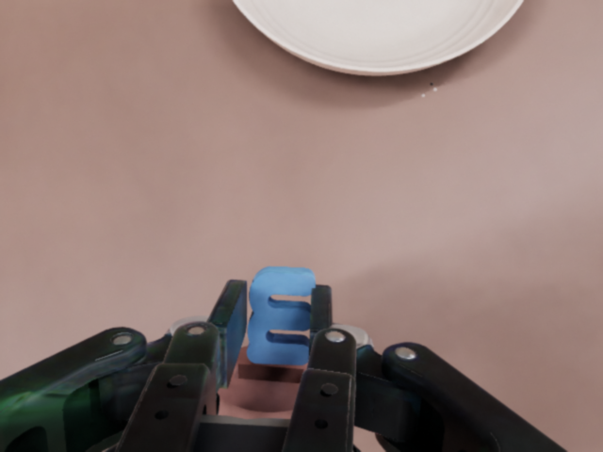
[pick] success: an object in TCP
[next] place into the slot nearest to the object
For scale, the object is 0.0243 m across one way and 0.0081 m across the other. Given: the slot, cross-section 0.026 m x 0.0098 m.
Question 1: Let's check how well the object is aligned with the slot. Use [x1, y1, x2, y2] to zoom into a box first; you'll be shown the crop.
[190, 240, 370, 420]
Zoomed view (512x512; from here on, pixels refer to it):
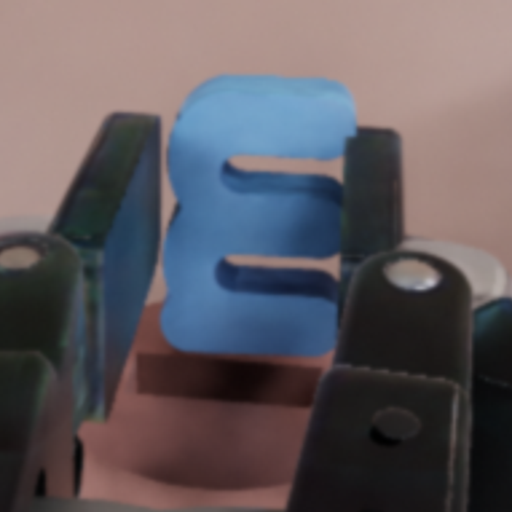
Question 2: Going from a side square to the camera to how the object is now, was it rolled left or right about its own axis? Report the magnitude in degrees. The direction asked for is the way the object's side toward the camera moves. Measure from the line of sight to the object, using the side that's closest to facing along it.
left, 2°
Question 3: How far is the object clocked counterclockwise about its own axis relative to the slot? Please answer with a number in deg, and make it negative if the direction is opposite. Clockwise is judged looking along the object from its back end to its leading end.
2
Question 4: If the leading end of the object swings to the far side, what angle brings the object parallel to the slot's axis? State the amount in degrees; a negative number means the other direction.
1
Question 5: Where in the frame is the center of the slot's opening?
(225, 379)
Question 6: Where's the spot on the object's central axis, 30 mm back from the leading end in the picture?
(263, 131)
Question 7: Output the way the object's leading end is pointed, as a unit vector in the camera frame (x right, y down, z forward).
[-0.07, 0.98, 0.21]
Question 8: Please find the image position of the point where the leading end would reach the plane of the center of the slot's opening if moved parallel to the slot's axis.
(247, 374)
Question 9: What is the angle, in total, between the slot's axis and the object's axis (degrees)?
2°
